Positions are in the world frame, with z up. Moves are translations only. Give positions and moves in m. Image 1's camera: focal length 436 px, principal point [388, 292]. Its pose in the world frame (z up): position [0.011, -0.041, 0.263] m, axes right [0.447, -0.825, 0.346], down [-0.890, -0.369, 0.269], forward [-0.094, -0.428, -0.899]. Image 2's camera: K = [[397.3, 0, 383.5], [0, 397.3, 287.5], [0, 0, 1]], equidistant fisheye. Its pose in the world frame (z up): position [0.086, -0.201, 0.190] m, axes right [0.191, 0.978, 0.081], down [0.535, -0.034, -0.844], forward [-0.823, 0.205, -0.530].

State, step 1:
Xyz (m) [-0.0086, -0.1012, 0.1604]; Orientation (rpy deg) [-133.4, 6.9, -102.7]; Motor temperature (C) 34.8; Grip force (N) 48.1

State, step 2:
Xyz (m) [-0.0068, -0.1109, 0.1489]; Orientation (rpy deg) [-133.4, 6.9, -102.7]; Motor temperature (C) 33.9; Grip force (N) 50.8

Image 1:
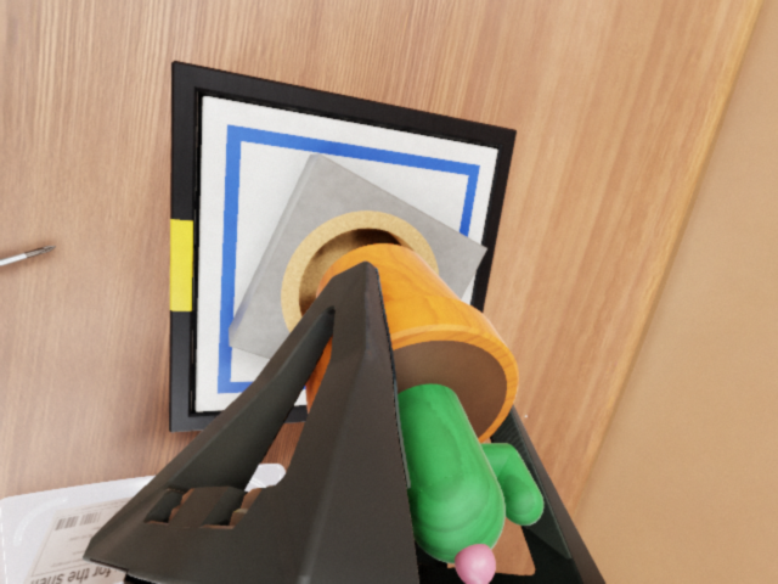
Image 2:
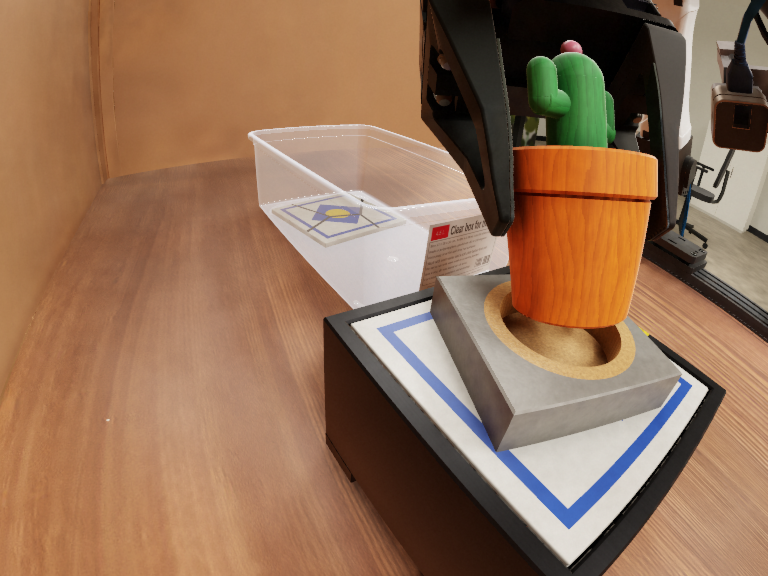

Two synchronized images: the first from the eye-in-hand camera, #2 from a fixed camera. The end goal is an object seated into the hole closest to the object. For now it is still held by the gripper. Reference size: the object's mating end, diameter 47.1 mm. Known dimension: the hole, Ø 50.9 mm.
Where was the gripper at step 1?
[-0.0086, -0.1012, 0.1604]
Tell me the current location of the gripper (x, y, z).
[-0.0068, -0.1109, 0.1489]
